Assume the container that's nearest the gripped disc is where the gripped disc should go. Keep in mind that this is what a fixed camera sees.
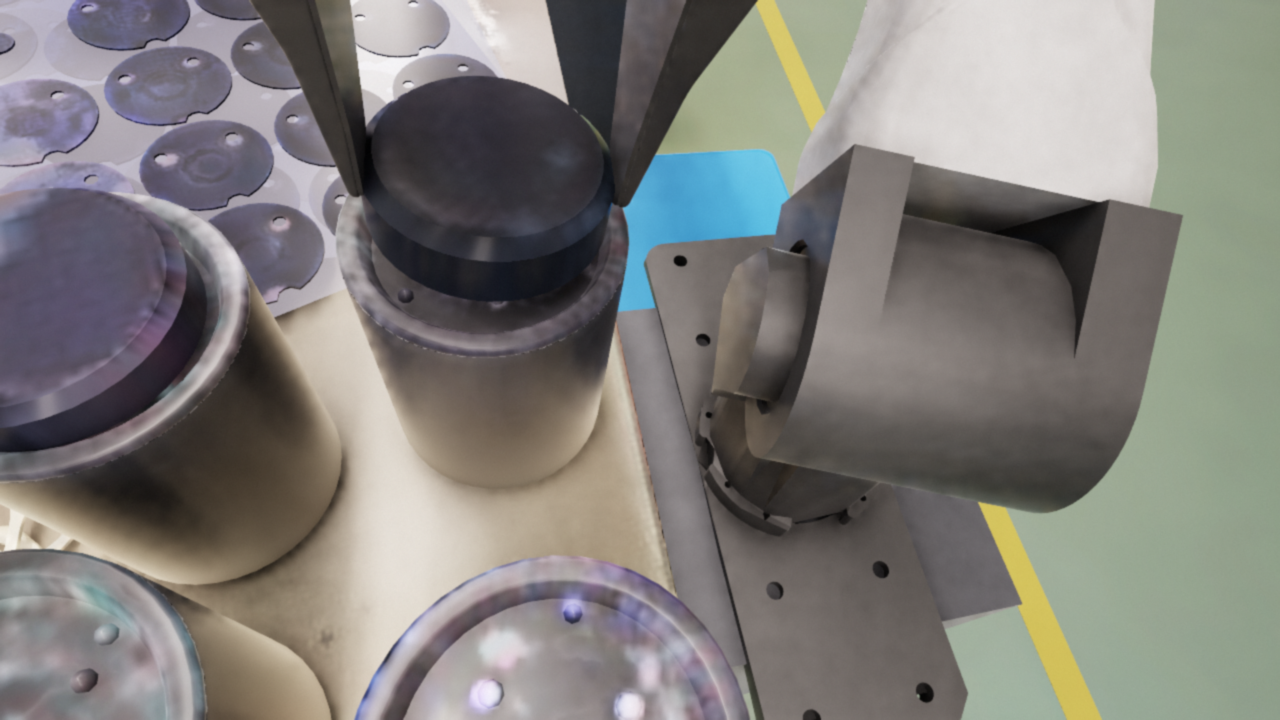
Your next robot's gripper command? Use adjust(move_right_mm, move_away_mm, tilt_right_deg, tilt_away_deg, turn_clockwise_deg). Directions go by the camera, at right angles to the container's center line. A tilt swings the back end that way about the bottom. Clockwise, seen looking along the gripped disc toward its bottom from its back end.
adjust(-1.2, -2.7, -4, -2, 0)

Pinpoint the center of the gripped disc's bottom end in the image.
(490, 205)

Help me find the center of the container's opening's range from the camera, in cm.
18.5 cm

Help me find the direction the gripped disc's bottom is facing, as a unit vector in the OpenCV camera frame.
[-0.20, 0.52, 0.83]

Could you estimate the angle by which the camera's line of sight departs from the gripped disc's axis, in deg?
43°

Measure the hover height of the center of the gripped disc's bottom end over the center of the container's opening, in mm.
4.7 mm

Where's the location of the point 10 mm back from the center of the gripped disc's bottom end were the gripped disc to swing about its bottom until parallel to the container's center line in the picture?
(487, 176)

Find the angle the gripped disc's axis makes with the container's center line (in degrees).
4°
